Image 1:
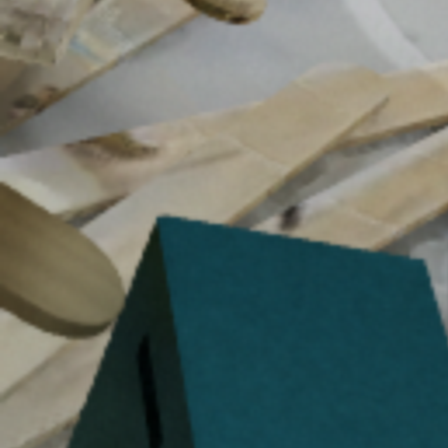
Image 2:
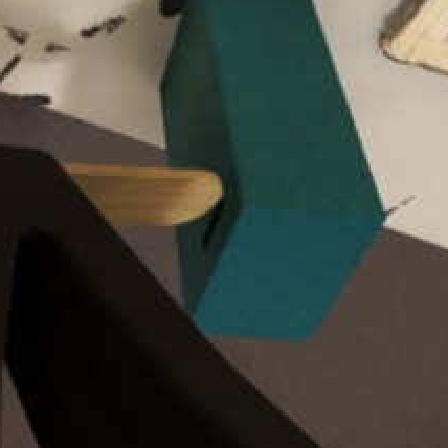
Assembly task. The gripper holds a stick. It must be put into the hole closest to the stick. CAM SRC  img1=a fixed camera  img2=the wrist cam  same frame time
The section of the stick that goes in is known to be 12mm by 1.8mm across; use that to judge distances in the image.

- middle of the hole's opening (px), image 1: (149, 395)
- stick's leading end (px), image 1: (117, 315)
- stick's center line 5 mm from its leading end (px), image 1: (59, 279)
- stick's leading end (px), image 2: (214, 199)
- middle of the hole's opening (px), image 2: (213, 223)
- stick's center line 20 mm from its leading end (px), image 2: (106, 196)
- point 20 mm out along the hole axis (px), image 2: (90, 213)
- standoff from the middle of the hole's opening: 2 mm
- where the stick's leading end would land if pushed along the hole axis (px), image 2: (226, 200)
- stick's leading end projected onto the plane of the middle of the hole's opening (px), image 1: (143, 319)
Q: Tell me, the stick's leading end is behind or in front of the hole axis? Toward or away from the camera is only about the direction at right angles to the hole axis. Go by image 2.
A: in front
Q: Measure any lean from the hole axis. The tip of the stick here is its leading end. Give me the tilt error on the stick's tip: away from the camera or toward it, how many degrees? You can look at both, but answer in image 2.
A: Away from the camera, 24.6°
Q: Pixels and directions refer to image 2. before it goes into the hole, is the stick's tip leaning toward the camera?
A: no
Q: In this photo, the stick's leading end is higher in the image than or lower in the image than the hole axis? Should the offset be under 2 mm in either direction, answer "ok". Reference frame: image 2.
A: higher
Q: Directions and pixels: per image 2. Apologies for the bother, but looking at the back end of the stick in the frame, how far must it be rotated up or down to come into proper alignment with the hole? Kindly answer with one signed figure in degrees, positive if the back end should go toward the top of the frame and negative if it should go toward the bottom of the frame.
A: +2.9°
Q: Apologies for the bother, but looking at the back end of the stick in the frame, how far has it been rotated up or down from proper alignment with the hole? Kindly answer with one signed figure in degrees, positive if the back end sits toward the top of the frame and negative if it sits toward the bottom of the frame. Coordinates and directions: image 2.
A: -2.9°
